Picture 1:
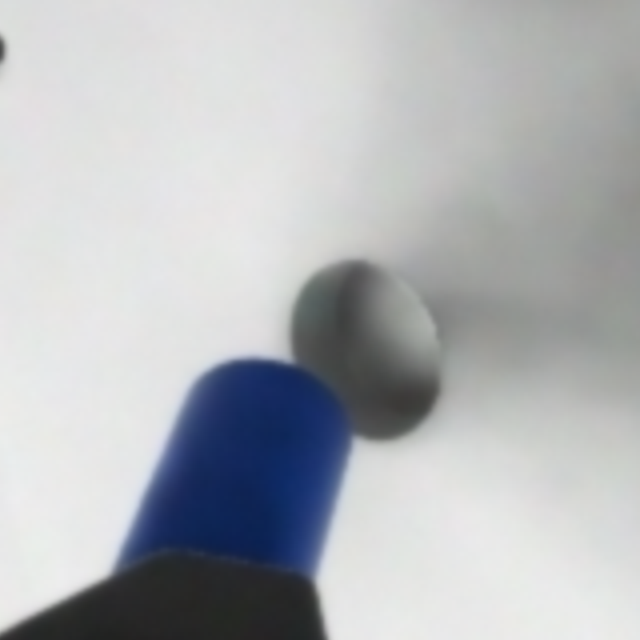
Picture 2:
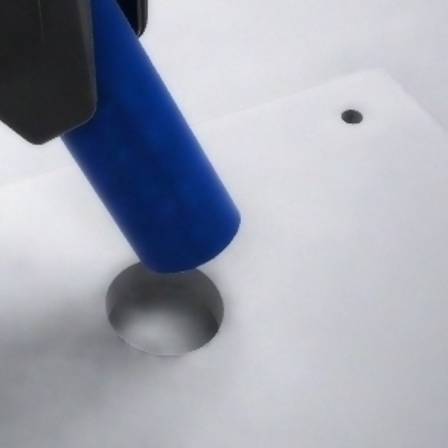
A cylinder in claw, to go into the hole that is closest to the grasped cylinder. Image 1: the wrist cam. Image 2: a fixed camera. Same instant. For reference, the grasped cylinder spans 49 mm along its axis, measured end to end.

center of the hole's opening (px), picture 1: (362, 351)
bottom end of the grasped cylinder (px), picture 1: (266, 428)
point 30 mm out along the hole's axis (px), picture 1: (138, 449)
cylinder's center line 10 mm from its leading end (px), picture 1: (243, 496)
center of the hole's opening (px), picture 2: (163, 304)
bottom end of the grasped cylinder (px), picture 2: (189, 236)
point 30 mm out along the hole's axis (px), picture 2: (170, 172)
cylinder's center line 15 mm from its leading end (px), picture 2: (142, 160)
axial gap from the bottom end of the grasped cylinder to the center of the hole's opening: 9.2 mm
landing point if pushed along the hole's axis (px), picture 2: (186, 273)
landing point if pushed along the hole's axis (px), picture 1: (328, 399)
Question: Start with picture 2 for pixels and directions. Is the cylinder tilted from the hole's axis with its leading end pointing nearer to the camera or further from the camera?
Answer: nearer
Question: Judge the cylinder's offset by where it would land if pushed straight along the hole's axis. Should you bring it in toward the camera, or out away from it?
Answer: In toward the camera
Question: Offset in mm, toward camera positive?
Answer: -6.1 mm
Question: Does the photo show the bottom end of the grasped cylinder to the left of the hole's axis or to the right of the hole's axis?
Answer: right
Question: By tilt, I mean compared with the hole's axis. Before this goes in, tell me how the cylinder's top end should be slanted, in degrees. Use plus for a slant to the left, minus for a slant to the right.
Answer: -28.0°
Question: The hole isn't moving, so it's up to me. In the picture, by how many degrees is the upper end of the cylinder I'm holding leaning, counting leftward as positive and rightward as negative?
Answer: 28.0°
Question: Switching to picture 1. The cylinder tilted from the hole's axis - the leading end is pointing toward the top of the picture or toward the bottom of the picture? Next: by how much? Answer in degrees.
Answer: 26.1° up
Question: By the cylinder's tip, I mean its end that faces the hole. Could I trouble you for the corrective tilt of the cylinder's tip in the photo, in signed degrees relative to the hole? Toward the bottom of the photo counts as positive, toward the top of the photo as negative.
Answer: +26.1°
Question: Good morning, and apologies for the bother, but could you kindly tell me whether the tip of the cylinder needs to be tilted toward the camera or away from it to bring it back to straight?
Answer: Toward
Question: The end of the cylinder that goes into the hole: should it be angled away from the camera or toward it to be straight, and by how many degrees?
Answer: Toward the camera, 15.9°
